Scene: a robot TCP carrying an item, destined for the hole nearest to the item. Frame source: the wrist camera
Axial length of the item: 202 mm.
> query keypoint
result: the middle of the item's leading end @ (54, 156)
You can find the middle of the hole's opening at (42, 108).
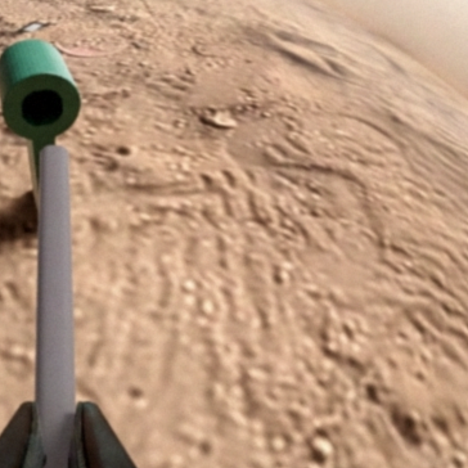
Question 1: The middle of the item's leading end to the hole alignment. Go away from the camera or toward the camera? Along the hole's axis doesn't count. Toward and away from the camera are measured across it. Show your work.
Leading end at (54, 156), hole at (42, 108)
Gap along the axis ≈ 24.6 mm
Pushed straight in, it lands at (42, 117)
Its miss has a component of 9.0 px away from the camera
Scale that way ≈ 2.27 px/mm
Offset = 9.0 / 2.27 = 4.0 mm
Answer: Toward
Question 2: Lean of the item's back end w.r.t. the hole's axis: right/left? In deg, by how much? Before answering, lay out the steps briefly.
Leading end at (54, 156)
50 mm back along its center line: (54, 285)
If it were straight, that would be at (91, 271)
The difference has a component of 38.8 px left
At about 3.88 px/mm, that's 38.8 / 3.88 = 10.0 mm
Its back end leans asin(10.0 / 50) = 12° that way, so its leading end points right
Answer: Left, 12°
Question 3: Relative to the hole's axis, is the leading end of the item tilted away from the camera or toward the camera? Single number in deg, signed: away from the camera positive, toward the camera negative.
-3
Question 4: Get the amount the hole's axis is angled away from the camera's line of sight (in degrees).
31°
